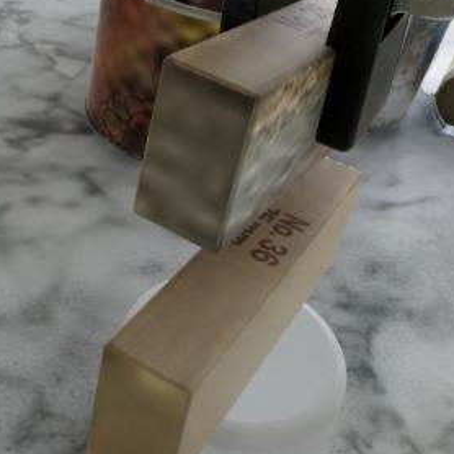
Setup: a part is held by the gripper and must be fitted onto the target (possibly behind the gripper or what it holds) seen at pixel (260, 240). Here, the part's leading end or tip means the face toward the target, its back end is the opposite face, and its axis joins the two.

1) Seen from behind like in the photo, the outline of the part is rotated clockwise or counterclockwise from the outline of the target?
clockwise

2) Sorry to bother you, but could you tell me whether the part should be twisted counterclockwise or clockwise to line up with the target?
Counterclockwise

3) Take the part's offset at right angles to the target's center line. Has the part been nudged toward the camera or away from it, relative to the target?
Away from it

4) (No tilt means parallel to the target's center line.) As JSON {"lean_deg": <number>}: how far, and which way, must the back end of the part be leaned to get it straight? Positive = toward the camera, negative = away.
{"lean_deg": 2.9}

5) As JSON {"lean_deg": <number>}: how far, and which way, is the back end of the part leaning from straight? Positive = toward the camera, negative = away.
{"lean_deg": -2.9}

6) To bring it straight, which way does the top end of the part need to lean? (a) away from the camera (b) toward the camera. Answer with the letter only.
b
